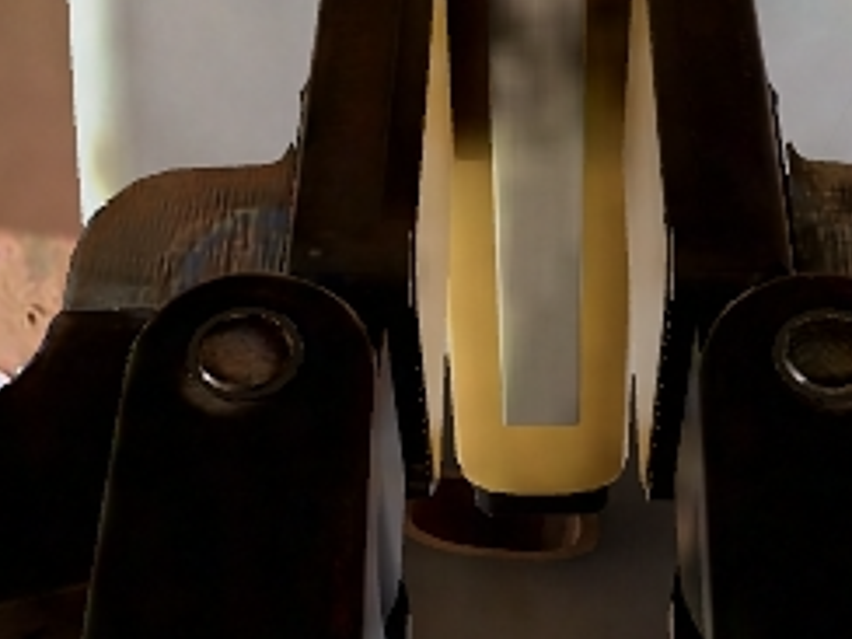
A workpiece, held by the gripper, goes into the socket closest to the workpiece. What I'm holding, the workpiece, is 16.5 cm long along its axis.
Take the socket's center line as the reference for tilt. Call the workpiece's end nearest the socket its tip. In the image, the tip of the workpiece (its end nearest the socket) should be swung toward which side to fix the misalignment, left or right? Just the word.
left

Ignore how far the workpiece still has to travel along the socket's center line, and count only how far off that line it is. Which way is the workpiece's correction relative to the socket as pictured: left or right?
Left

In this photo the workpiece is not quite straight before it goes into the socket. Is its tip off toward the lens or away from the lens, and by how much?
Away from the lens, 14°

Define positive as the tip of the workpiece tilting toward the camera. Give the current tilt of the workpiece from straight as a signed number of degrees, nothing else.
-14
